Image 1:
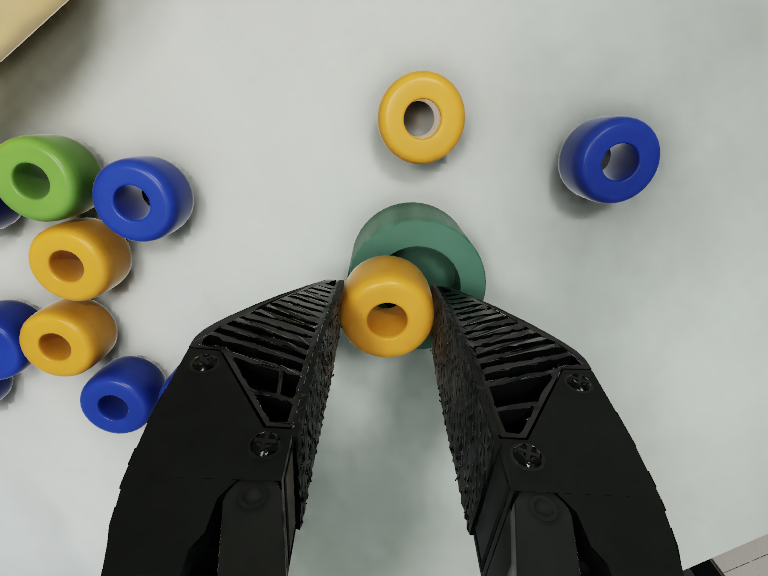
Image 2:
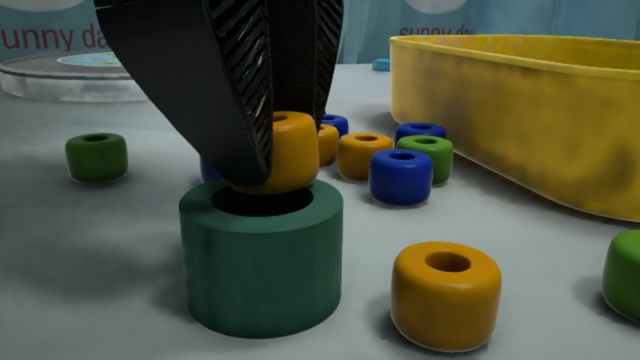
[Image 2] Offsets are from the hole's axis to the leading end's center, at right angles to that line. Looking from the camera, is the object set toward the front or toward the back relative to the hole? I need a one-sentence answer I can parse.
It is set toward the back.
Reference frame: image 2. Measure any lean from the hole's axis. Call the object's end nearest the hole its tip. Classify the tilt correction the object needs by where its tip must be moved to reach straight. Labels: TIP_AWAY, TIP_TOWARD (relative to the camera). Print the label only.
TIP_AWAY
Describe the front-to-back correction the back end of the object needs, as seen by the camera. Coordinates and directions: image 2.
Leaning toward the camera
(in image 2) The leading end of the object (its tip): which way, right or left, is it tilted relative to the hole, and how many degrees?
Right, 4°
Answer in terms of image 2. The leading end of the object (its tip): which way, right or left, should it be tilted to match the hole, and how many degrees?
Left, 4°
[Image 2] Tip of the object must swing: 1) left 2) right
1
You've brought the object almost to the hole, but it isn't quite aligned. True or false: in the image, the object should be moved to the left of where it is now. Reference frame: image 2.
True
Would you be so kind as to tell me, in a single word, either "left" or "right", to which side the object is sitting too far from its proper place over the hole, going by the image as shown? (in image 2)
right
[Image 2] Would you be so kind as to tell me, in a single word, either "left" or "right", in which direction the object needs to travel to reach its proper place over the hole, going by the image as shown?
left
